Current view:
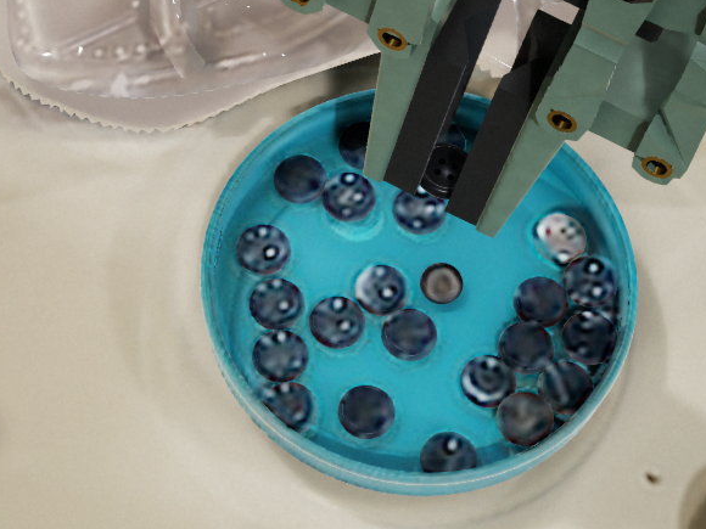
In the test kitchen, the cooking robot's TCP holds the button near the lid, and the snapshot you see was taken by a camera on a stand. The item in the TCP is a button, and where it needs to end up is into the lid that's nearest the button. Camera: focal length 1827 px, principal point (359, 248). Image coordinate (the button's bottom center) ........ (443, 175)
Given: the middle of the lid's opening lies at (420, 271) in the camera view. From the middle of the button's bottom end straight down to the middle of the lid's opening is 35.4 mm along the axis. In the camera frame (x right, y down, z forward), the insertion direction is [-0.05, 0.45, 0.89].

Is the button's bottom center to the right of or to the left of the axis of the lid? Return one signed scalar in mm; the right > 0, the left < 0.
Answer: 1
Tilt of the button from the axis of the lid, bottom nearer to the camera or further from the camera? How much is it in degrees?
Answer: nearer, 4 degrees
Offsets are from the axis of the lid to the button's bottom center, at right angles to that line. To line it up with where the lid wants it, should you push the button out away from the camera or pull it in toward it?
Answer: Pull in
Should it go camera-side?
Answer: Yes.
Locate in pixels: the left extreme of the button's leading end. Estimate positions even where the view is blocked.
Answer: (414, 167)
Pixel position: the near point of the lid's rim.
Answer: (382, 468)
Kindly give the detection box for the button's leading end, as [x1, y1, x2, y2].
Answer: [414, 149, 473, 201]
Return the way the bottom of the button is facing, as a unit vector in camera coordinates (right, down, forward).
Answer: [-0.18, 0.48, 0.86]
